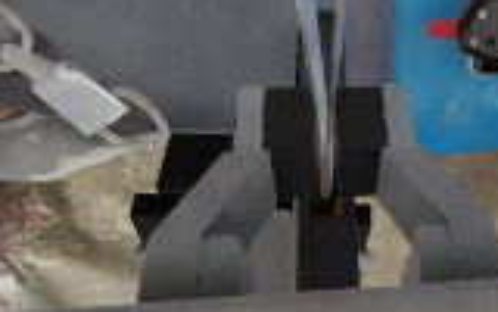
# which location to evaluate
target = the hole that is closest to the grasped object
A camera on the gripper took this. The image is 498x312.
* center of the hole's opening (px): [326, 192]
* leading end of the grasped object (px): [327, 189]
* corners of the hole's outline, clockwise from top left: [310, 171], [341, 172], [343, 215], [310, 214]
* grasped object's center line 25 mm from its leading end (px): [326, 133]
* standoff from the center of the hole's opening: 1.7 mm
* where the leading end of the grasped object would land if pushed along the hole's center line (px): [327, 193]
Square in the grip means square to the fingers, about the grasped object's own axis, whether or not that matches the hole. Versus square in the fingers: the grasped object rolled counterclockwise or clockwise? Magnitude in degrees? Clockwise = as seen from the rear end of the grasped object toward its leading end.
Hard to tell from this view: probably between 35° clockwise and 7° clockwise. A closer look or another angle would help.
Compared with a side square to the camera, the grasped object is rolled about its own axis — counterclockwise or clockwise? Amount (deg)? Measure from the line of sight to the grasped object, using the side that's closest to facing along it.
Can't tell exactly from this view: probably between 28° clockwise and 1° counterclockwise. I'd look again from closer, or from another side.
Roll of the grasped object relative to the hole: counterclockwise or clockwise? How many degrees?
Hard to tell from this view: probably between 14° clockwise and 14° counterclockwise. A closer look or another angle would help.
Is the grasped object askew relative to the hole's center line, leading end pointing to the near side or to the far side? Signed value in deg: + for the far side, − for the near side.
5
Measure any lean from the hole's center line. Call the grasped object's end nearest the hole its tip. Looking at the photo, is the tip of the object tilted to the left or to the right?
To the right.
